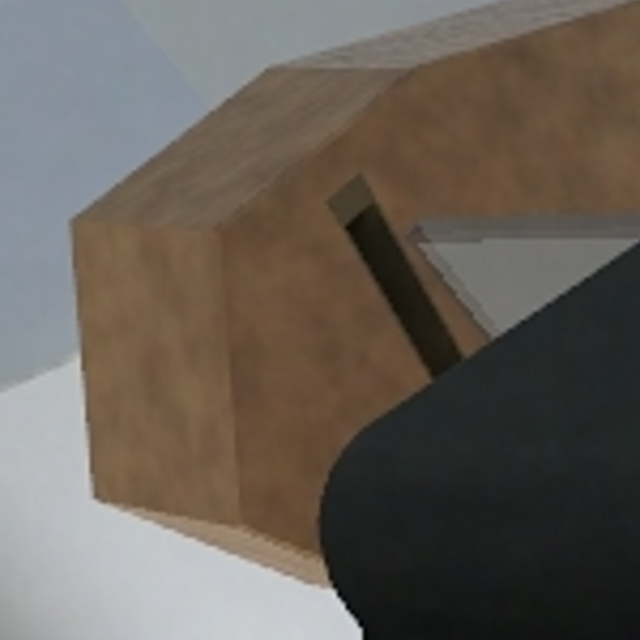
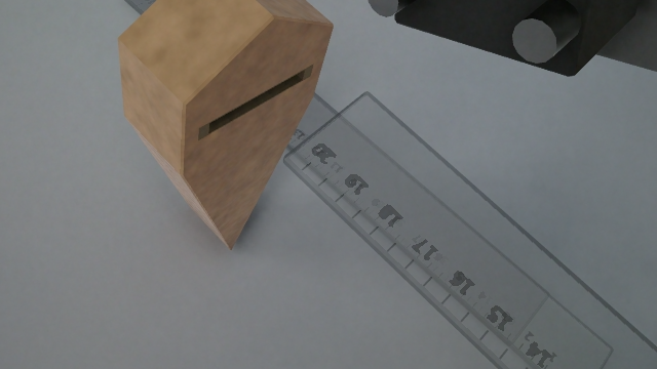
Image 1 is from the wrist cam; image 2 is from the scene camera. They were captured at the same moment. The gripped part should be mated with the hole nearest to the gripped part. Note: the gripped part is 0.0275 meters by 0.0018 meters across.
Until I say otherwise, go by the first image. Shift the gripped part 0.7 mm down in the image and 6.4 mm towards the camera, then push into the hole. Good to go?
No. That move goes the wrong way. Tilt the gripped part's tail end 4° down in the image, pivoting on its leading end. Twist it 8° clockwise, as seen from its tail end. Shift the gripped part 0.7 mm down in the image and 6.4 mm away from the camera. Then slide it straight in.
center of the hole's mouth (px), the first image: [435, 345]
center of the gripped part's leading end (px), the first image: [499, 344]
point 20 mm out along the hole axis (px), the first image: [584, 362]
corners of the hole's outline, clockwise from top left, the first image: [344, 225], [373, 201], [519, 456], [493, 481]
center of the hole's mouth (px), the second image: [259, 100]
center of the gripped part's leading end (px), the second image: [325, 124]
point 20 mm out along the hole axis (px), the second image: [317, 156]
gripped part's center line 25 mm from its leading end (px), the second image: [407, 199]
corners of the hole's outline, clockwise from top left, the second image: [209, 123], [305, 69], [302, 80], [208, 133]
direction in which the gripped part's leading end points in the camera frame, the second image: [-0.71, -0.67, 0.21]
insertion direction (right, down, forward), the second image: [-0.69, -0.67, 0.27]
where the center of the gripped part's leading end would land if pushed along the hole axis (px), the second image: [277, 79]
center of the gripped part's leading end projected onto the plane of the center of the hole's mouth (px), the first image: [378, 331]
